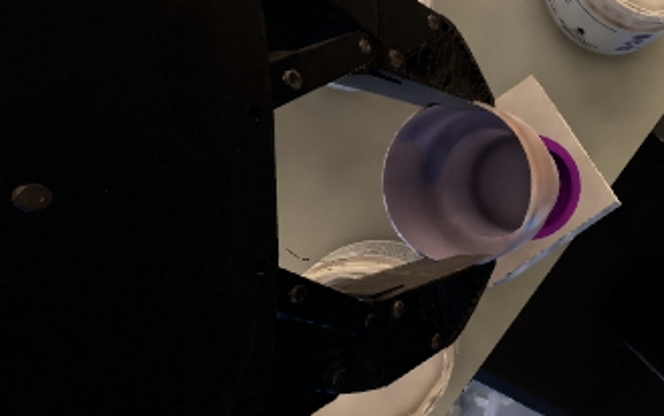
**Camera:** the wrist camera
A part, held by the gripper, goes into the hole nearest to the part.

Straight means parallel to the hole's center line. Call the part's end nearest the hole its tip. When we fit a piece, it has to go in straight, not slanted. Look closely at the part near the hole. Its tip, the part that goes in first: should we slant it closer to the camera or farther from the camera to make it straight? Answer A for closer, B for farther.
B
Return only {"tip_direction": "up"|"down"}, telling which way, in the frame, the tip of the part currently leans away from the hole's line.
{"tip_direction": "up"}
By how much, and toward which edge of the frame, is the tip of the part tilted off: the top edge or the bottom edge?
8° toward the top edge
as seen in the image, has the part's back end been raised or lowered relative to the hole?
it's been lowered.
